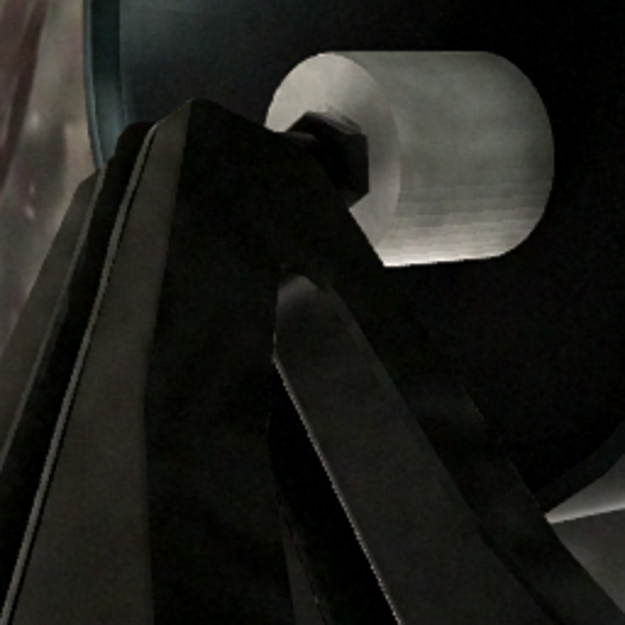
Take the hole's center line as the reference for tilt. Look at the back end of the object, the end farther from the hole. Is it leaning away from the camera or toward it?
Toward it

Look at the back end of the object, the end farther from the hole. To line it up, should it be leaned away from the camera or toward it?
Away

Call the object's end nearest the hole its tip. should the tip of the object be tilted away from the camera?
no

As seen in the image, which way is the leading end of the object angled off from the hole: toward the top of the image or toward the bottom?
bottom

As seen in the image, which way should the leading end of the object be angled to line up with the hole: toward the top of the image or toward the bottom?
top

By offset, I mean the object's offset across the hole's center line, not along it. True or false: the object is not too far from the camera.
True

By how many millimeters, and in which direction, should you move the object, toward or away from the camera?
2.8 mm away from the camera
